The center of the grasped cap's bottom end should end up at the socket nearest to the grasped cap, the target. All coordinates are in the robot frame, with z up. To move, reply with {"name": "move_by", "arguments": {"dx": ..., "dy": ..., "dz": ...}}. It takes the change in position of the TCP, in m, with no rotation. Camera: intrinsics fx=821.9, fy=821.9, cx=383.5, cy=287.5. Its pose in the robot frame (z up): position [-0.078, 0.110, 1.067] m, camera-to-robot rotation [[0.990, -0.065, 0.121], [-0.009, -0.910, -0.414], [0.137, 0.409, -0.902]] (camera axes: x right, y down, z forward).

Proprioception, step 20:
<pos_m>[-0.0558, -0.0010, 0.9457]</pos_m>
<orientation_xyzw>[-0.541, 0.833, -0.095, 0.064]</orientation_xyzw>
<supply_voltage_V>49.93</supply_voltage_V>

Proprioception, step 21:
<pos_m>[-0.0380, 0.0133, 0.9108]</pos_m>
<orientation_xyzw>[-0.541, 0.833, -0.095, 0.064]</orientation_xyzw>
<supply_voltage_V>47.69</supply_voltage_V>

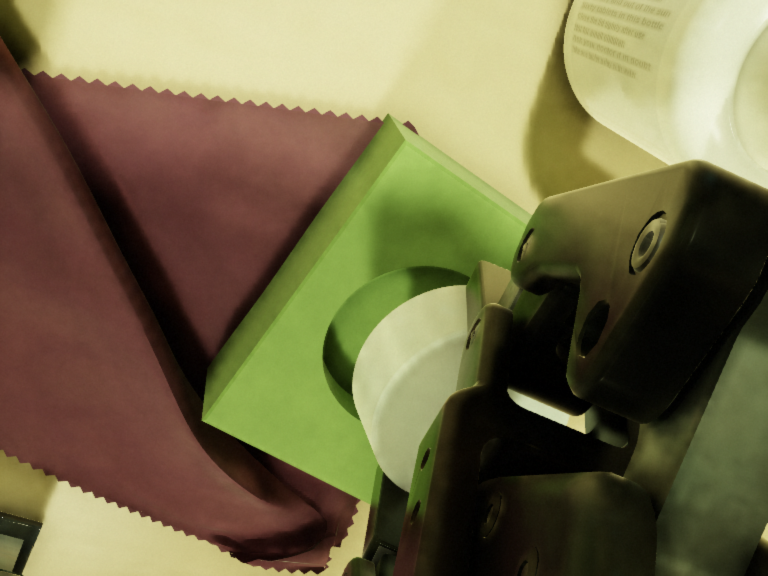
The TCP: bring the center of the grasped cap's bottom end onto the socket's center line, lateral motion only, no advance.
{"name": "move_by", "arguments": {"dx": -0.0029, "dy": -0.0075, "dz": 0.0000}}
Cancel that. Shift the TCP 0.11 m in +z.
{"name": "move_by", "arguments": {"dx": 0.0000, "dy": 0.0000, "dz": 0.1100}}
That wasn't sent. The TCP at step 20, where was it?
[-0.0558, -0.0010, 0.9457]
